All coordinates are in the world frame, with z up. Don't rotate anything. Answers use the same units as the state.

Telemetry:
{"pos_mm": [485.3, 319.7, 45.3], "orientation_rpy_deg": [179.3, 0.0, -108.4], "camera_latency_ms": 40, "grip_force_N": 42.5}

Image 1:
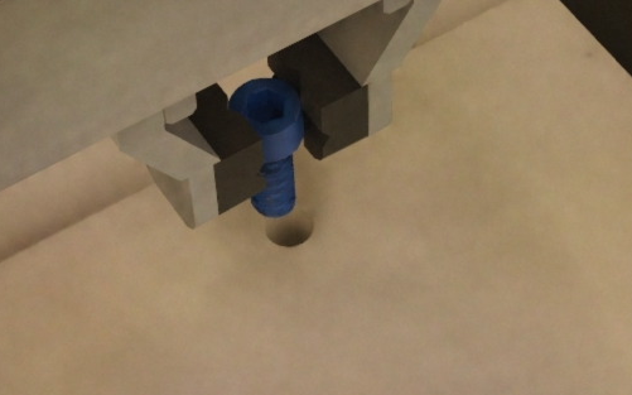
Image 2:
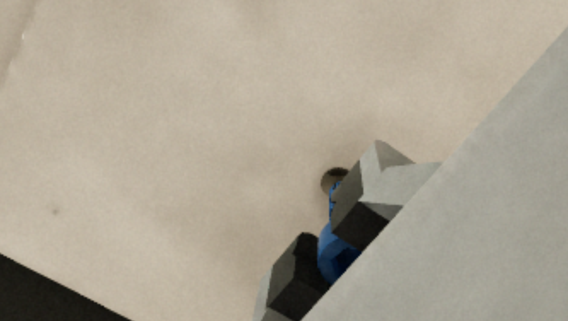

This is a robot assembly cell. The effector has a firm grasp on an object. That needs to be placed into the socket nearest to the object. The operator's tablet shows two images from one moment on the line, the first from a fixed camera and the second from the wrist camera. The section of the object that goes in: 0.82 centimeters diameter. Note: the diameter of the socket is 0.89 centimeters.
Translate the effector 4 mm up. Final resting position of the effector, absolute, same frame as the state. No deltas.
[485.3, 319.7, 49.3]
